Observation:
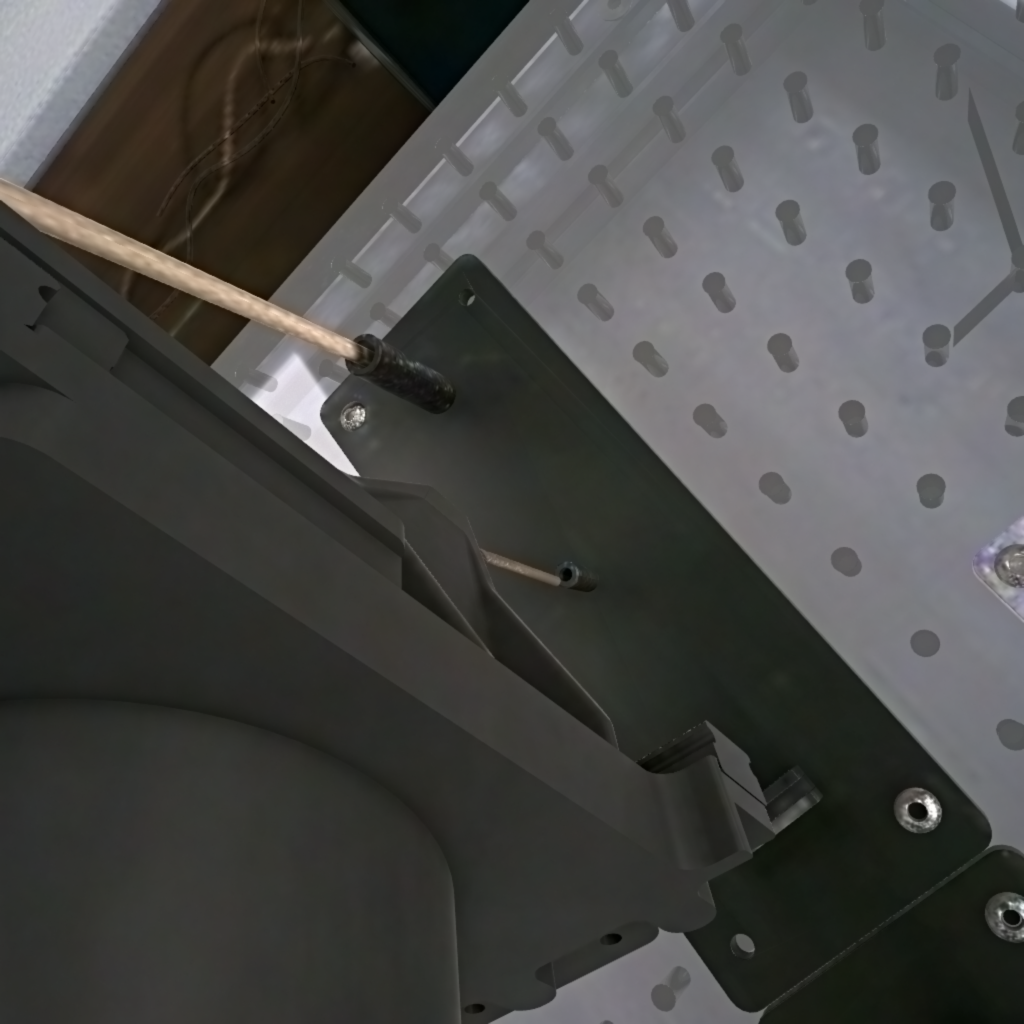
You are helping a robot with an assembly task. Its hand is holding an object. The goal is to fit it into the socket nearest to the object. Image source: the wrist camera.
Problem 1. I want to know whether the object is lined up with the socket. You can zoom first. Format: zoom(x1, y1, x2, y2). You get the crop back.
zoom(470, 530, 580, 640)
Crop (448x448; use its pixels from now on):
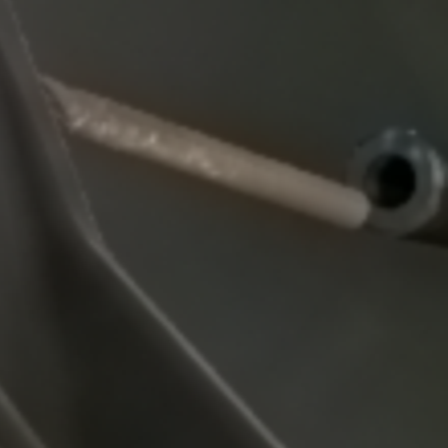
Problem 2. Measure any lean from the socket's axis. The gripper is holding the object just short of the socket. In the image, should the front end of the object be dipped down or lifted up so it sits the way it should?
up
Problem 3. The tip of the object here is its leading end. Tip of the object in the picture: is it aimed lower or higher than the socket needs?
lower
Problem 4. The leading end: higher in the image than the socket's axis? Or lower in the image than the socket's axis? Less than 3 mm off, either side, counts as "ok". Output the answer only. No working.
ok
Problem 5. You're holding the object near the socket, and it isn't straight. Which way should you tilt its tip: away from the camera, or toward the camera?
away
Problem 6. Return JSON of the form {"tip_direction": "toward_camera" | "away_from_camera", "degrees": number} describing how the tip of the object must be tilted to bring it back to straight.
{"tip_direction": "away_from_camera", "degrees": 7}
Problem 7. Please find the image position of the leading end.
(353, 210)
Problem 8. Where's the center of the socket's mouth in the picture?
(389, 181)
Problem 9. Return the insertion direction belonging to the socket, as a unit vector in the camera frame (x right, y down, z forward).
[0.43, 0.15, 0.89]
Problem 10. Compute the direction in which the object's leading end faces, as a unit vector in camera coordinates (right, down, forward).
[0.52, 0.24, 0.82]
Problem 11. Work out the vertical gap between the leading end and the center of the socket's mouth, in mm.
5.4 mm
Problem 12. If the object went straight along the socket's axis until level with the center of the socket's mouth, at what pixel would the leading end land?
(389, 217)
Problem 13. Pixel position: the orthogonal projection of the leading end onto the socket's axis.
(354, 173)
